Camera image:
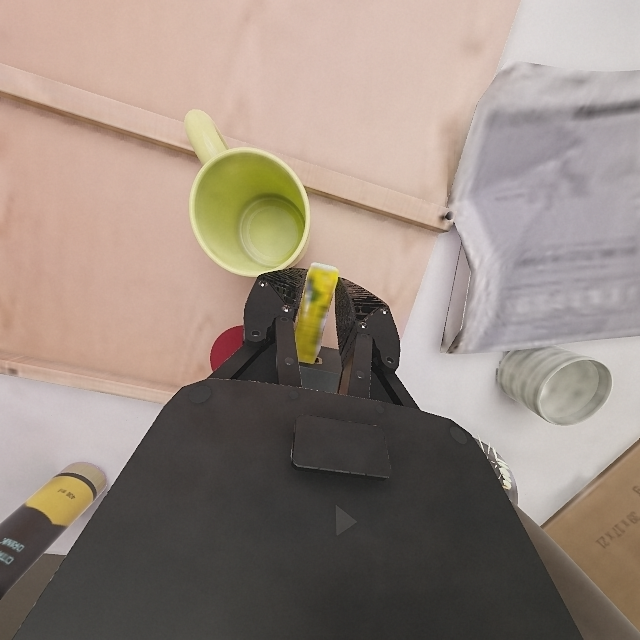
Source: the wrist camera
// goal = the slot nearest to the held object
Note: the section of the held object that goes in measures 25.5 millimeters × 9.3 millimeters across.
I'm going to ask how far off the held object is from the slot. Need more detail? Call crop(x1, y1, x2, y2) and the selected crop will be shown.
crop(230, 270, 370, 410)
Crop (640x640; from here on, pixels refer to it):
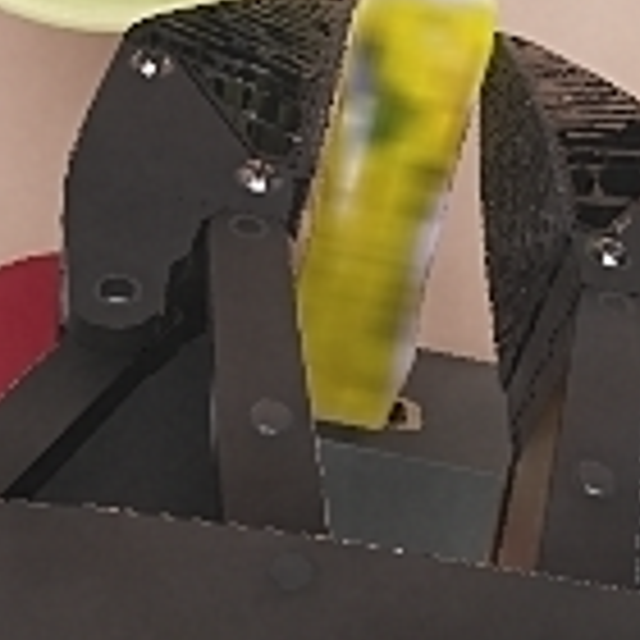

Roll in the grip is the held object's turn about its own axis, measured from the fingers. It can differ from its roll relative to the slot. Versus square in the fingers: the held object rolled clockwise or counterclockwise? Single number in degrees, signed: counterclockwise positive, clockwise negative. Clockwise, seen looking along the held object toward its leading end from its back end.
-1

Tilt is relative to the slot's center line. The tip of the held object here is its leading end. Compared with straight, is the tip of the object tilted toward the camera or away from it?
The tip is tilted 15° away from the camera.

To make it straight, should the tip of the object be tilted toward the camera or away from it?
The tip should be tilted 15° toward the camera.

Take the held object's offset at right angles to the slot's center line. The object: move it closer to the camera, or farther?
Farther

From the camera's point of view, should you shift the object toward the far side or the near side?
The far side
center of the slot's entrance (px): (342, 401)
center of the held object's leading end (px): (332, 411)
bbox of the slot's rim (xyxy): [275, 376, 407, 426]
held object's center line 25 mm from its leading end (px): (355, 312)
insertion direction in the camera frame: [-0.23, 0.95, 0.23]
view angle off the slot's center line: 67°
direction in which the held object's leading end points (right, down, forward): [-0.22, 0.85, 0.47]
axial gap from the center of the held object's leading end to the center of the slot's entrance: 3.4 mm
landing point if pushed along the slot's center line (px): (328, 425)
